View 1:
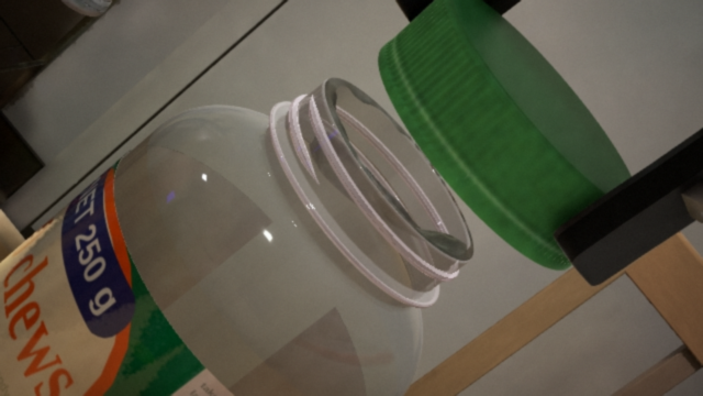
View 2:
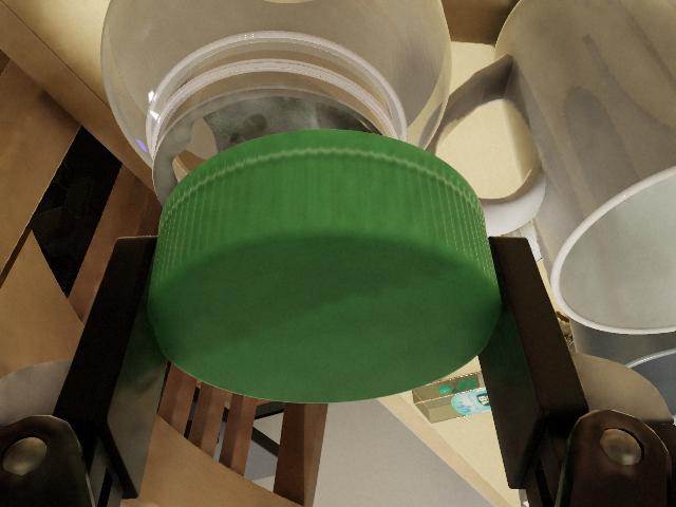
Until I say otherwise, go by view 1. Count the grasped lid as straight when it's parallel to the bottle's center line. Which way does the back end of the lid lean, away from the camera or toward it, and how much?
Toward the camera, 3 degrees.
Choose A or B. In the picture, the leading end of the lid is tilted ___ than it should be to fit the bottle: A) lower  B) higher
A
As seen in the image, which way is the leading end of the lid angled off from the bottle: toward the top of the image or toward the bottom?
bottom
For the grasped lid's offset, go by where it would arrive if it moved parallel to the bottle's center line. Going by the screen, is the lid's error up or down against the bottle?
The error is down on the screen.
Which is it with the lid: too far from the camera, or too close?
Too close to the camera, 4 mm.
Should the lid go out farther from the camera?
Yes
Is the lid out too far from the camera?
No
